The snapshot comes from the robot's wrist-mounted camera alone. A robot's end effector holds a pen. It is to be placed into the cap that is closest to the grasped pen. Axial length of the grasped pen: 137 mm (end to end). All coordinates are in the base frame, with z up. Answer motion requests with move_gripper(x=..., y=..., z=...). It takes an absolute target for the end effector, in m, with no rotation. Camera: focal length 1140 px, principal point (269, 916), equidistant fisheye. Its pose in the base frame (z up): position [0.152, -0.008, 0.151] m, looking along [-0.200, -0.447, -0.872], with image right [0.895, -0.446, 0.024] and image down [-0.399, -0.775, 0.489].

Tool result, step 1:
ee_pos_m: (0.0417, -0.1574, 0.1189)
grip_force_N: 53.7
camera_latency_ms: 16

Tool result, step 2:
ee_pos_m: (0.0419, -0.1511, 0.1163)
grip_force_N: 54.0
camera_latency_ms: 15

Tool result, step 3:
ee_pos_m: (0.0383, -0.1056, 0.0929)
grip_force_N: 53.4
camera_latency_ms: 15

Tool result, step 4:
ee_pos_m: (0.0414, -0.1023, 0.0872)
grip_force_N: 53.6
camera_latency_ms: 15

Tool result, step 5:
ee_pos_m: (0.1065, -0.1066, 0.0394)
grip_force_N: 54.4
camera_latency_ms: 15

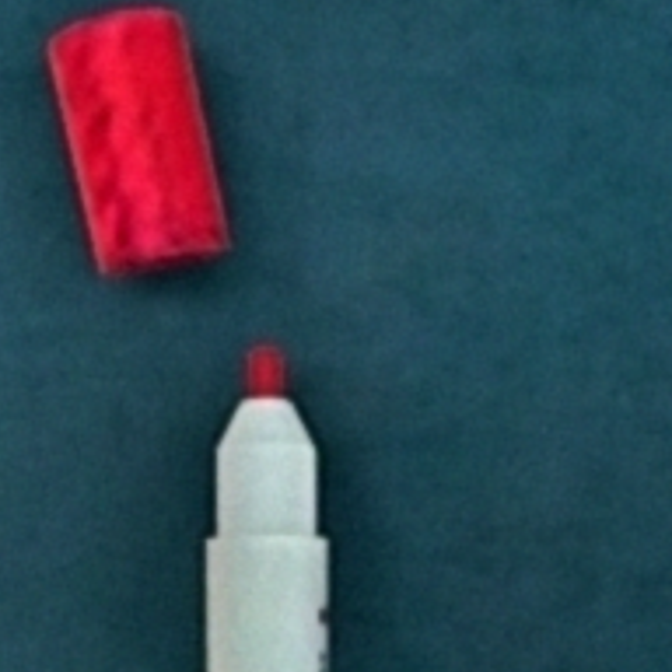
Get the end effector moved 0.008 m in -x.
move_gripper(x=0.0985, y=-0.1066, z=0.0394)

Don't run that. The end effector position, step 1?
(0.0417, -0.1574, 0.1189)

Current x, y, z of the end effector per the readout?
(0.1065, -0.1066, 0.0394)

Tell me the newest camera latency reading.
15 ms
